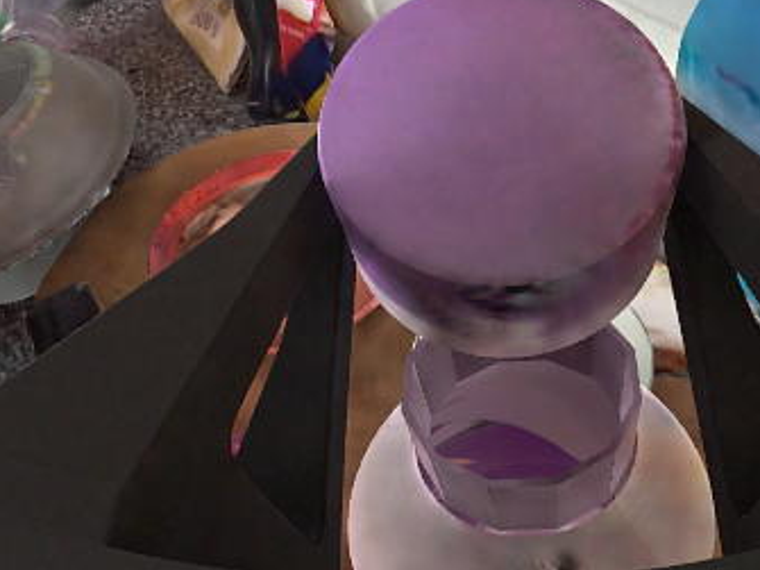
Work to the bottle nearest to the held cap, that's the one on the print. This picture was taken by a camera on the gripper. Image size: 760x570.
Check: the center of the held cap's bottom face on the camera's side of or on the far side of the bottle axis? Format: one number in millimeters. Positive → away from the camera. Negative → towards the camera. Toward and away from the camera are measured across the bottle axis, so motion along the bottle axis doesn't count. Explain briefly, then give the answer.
Bottom at (505, 205), bottle at (520, 382)
Gap along the axis ≈ 34.7 mm
Pushed straight on, it lands at (516, 327)
Its miss has a component of 54.5 px away from the camera
Scale that way ≈ 4.52 px/mm
Offset = 54.5 / 4.52 = 12.1 mm
=> 12.1
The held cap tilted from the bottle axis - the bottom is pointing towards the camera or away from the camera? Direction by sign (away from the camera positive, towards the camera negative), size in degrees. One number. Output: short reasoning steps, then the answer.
Bottom at (505, 205)
20 mm back along its center line: (501, 141)
If it were straight, that would be at (497, 106)
The difference has a component of 29.8 px towards the camera
At about 4.84 px/mm, that's 29.8 / 4.84 = 6.2 mm
Its upper end leans asin(6.2 / 20) = 18° that way, so its bottom points away from the camera
=> 18
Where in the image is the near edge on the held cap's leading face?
(519, 358)
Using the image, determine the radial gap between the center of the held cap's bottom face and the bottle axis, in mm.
12.1
